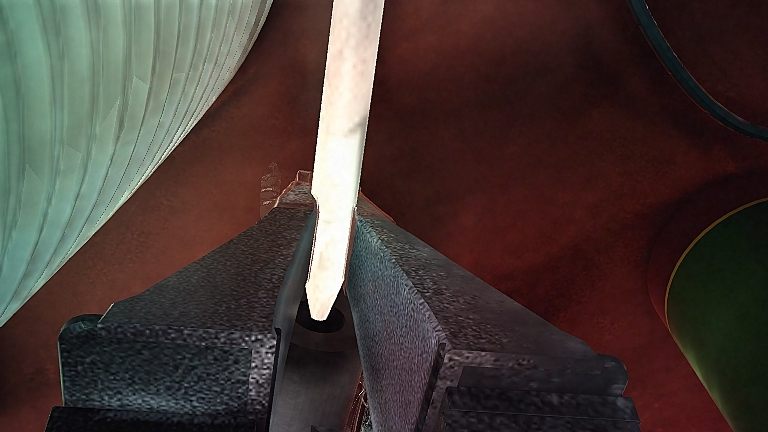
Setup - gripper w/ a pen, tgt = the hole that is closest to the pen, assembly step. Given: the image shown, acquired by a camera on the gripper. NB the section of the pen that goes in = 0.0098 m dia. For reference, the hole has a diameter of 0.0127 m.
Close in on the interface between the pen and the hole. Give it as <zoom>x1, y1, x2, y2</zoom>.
<zoom>190, 160, 430, 400</zoom>
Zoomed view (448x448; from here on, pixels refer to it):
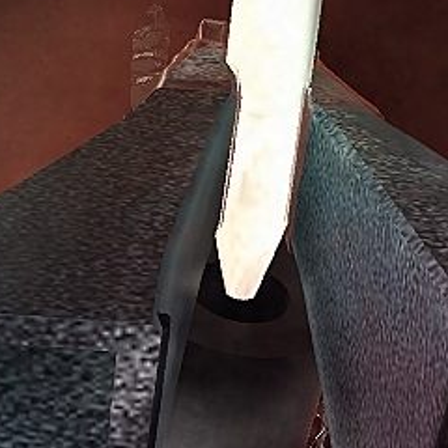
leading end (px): (240, 292)
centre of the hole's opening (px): (239, 291)
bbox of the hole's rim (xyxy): [188, 261, 290, 323]
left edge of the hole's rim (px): (189, 278)
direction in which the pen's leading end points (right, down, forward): [-0.14, 0.93, 0.34]
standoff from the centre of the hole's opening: 3 mm
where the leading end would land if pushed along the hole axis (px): (234, 314)

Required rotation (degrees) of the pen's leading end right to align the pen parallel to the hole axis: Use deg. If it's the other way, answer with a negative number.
-6

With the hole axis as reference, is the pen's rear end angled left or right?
left

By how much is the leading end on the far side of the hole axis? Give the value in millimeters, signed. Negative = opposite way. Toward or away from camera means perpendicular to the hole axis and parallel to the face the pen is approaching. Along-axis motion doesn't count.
-5

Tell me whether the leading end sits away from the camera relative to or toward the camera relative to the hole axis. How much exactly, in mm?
5 mm toward

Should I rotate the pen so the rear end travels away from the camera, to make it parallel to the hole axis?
no

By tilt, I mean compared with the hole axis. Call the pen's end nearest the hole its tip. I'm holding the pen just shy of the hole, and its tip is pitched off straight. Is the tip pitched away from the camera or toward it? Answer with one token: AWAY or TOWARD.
TOWARD
